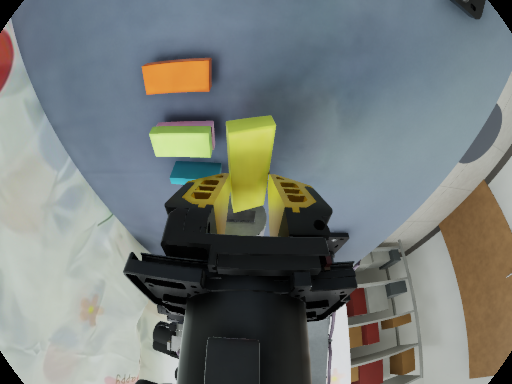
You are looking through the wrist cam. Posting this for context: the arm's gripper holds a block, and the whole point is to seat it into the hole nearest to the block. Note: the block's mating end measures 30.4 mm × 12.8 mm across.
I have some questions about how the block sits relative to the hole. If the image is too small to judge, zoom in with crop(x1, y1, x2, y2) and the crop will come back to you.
crop(190, 100, 340, 250)
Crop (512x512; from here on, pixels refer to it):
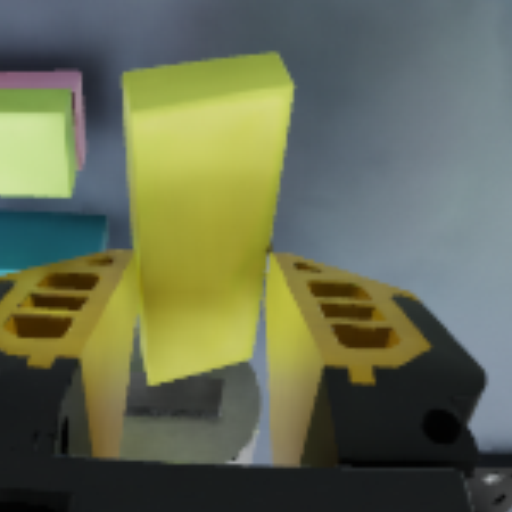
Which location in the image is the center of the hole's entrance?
[168, 396]
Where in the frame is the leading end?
[196, 355]
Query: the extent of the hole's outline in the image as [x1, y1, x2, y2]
[110, 371, 223, 418]
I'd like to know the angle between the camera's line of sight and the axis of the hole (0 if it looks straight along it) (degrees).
32 degrees
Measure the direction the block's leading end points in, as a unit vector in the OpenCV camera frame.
[-0.06, 0.57, 0.82]
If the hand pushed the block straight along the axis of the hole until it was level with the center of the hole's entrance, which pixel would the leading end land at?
[194, 397]
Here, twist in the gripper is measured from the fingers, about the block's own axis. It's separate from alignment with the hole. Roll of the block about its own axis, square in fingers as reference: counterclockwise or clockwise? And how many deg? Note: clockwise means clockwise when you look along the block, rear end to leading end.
Counterclockwise, 18 degrees
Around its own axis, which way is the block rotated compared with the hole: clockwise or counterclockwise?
Counterclockwise
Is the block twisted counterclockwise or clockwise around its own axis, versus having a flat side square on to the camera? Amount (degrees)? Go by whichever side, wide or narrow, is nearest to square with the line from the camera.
Counterclockwise, 18 degrees
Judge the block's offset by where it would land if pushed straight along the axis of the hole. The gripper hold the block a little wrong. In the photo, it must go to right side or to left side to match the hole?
Left side
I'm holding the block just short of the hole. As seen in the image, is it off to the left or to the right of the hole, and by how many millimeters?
To the right, 8 mm
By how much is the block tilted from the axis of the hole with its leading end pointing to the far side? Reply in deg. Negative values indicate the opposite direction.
4
